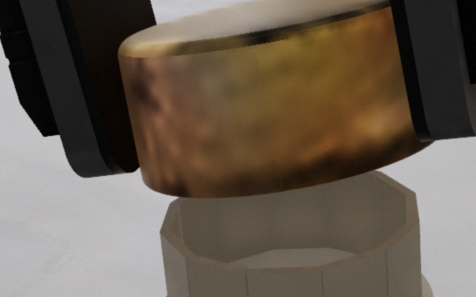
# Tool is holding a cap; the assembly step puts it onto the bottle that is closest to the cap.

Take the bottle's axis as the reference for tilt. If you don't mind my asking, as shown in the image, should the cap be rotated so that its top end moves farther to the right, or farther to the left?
Its top end should move 6° farther to the right.
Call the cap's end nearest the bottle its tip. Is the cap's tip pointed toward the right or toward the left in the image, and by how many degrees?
Toward the right, 6°
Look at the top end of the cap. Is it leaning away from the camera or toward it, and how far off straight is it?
Away from the camera, 8 degrees
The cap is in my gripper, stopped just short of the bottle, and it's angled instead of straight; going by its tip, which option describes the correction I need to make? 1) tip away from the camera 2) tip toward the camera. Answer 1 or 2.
1
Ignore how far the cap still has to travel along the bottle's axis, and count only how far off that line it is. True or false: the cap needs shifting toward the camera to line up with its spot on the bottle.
True
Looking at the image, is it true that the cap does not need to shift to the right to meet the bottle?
Yes
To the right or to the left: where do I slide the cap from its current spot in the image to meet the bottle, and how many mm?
To the left, 1 mm
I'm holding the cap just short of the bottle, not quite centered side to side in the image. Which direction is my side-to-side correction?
Leftward.
